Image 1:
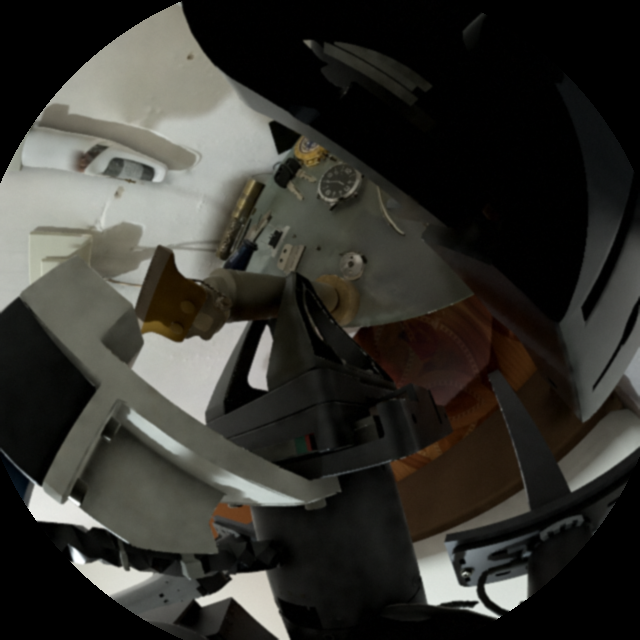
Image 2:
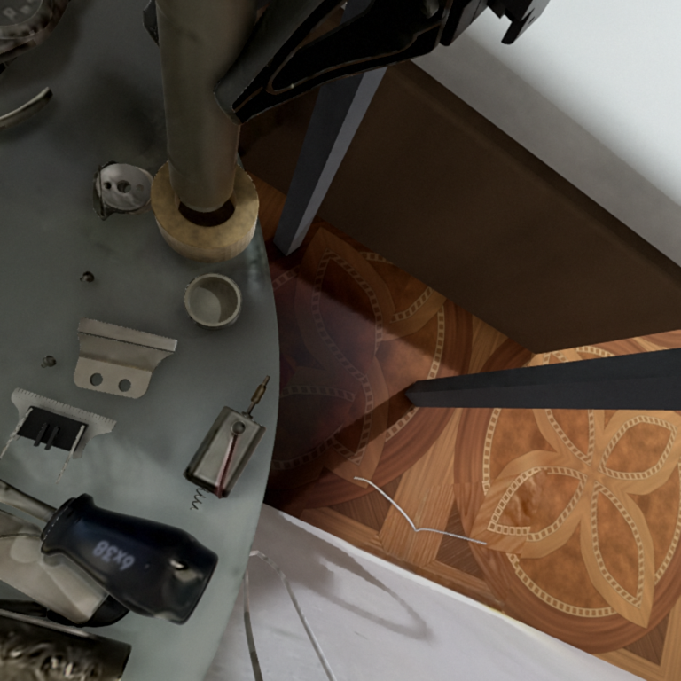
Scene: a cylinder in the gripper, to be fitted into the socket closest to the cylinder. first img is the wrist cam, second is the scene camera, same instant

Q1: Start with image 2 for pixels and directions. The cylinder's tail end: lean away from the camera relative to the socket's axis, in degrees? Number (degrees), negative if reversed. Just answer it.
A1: 8
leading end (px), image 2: (202, 191)
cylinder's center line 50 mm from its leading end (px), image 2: (204, 87)
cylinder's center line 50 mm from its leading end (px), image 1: (291, 297)
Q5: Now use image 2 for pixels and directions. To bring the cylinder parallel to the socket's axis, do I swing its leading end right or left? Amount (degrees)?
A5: right, 4°
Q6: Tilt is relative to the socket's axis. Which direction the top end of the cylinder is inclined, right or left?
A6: It is inclined to the right.
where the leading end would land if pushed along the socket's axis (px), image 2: (202, 194)
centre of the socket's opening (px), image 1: (326, 300)
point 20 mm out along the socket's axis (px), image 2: (203, 172)
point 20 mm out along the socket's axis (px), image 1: (311, 297)
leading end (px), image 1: (327, 298)
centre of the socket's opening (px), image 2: (206, 198)
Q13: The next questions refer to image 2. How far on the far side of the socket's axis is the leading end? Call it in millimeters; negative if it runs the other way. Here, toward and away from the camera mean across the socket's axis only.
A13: 1.8
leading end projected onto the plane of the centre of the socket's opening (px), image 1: (328, 298)
